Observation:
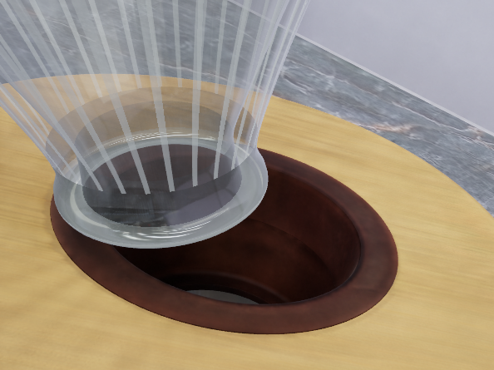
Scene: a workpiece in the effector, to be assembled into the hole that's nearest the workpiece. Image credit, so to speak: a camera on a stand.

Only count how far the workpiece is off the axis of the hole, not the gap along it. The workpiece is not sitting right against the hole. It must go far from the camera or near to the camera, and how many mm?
Far from the camera, by 6.9 mm.
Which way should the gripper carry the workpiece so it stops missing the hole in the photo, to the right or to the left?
It should carry it to the right.
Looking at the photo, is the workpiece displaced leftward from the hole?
Yes
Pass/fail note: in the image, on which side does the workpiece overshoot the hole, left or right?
Left
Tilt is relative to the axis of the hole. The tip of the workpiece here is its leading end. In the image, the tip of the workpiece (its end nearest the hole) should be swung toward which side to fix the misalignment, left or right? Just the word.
left
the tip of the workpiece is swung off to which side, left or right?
right
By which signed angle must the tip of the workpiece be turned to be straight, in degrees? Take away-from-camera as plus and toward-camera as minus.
-5°
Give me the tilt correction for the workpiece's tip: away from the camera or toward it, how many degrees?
Toward the camera, 5°
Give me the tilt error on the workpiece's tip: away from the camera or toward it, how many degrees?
Away from the camera, 5°
